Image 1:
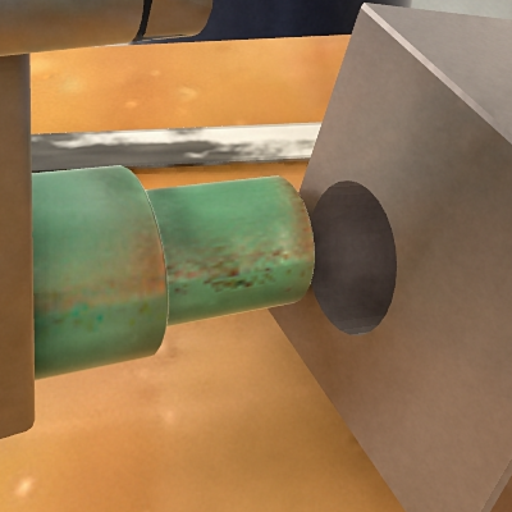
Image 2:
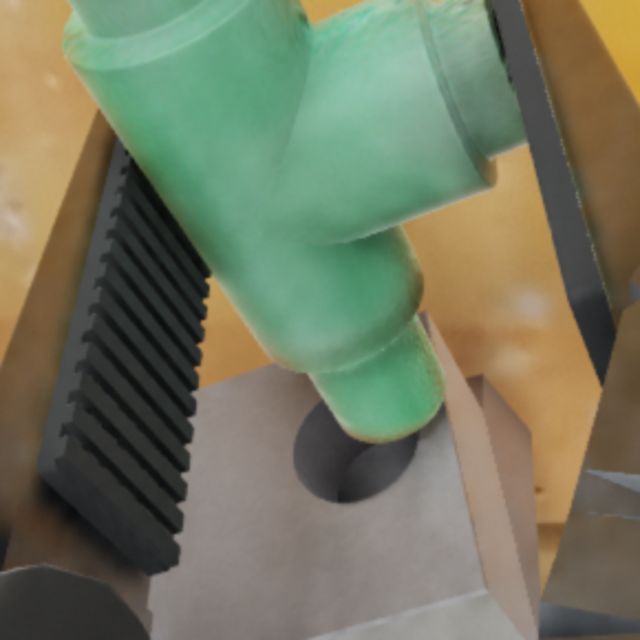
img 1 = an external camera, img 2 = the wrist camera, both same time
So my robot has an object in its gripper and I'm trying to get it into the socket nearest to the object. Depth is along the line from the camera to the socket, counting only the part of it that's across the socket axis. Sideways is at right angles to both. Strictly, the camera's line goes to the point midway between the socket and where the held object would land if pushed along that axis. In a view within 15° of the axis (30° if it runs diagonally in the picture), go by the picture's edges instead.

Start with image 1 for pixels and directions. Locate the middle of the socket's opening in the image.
(348, 258)

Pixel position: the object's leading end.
(285, 239)

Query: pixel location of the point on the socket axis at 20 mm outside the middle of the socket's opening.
(230, 268)

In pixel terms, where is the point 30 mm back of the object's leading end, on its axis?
(92, 269)

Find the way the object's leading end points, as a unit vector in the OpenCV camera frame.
[0.83, -0.15, 0.54]

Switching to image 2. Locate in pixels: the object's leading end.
(391, 396)

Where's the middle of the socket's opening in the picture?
(355, 441)

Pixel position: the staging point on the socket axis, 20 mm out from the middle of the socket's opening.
(309, 383)

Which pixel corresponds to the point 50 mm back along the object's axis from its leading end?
(267, 180)

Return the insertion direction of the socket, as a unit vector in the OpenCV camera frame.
[0.34, 0.51, 0.79]

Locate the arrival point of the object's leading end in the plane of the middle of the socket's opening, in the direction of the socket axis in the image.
(401, 411)

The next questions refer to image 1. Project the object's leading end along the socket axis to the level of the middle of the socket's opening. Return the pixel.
(314, 237)

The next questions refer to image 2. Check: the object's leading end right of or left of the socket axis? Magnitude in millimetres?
Right, 9.7 mm

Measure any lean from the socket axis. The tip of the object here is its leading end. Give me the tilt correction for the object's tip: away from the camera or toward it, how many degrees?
Away from the camera, 6°

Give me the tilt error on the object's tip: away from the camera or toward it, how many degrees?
Toward the camera, 6°

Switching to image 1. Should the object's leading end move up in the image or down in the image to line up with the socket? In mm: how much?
Down, 3.6 mm

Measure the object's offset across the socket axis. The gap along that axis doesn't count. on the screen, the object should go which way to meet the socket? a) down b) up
a
